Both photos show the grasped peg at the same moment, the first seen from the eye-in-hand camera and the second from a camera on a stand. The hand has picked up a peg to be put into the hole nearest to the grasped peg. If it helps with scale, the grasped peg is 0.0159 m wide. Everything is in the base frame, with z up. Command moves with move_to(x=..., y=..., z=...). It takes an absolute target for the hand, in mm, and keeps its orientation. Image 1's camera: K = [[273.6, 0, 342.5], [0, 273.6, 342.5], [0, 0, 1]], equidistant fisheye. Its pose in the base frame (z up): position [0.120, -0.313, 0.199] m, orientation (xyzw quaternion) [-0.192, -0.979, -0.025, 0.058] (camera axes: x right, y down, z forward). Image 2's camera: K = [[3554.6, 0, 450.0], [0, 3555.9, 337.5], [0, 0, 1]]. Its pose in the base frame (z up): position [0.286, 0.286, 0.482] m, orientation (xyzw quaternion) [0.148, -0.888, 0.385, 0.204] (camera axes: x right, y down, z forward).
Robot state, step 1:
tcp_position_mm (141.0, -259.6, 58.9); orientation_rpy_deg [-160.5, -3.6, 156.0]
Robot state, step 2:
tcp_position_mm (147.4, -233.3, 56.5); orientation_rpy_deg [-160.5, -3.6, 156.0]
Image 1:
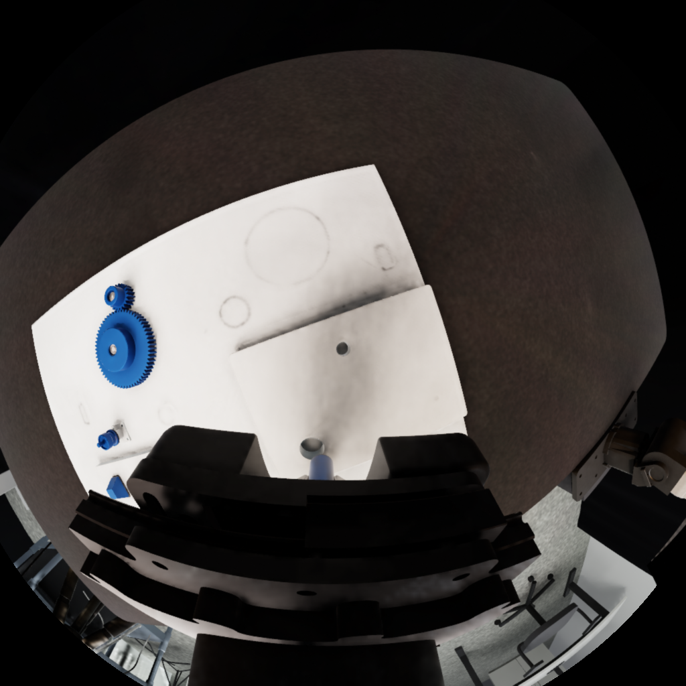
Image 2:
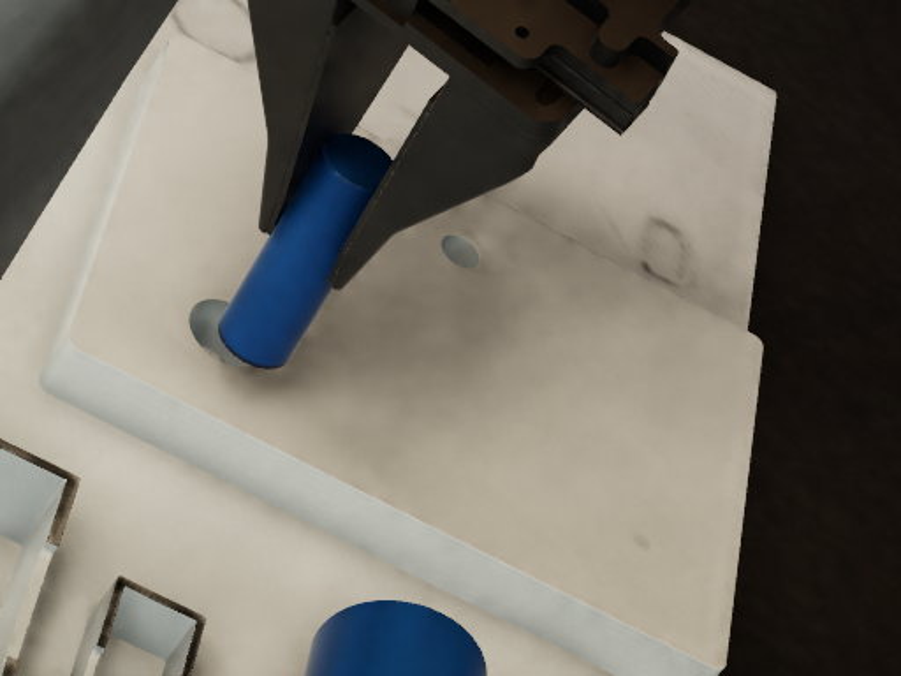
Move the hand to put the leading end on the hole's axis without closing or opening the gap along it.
move_to(x=150.1, y=-243.1, z=56.5)
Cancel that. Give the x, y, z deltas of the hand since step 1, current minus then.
(6.4, 26.3, -2.4)
